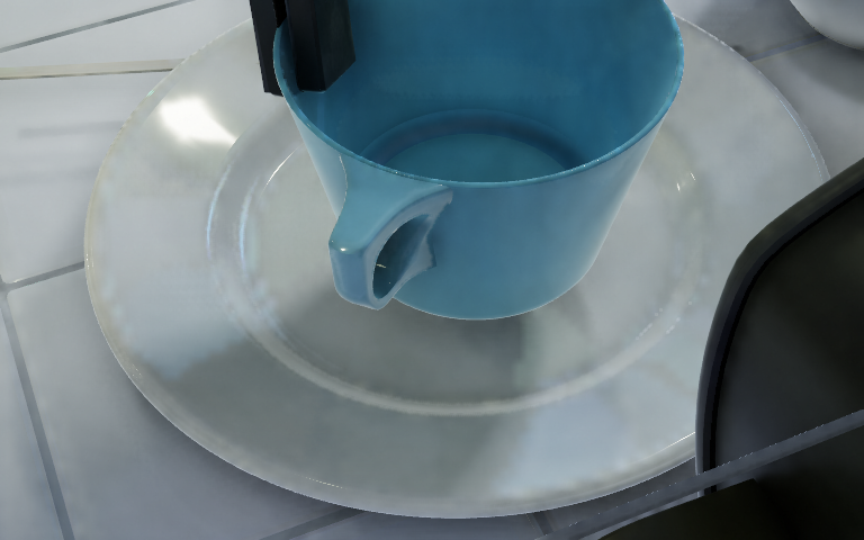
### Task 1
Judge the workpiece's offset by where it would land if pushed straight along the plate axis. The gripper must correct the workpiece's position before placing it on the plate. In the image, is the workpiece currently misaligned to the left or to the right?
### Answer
To the right
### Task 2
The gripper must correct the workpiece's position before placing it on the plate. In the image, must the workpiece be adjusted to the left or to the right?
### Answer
To the left
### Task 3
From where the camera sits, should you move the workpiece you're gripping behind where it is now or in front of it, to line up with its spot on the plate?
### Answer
Behind
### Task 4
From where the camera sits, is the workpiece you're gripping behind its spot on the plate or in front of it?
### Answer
In front
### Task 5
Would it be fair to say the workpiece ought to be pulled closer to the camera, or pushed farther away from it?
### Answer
pushed
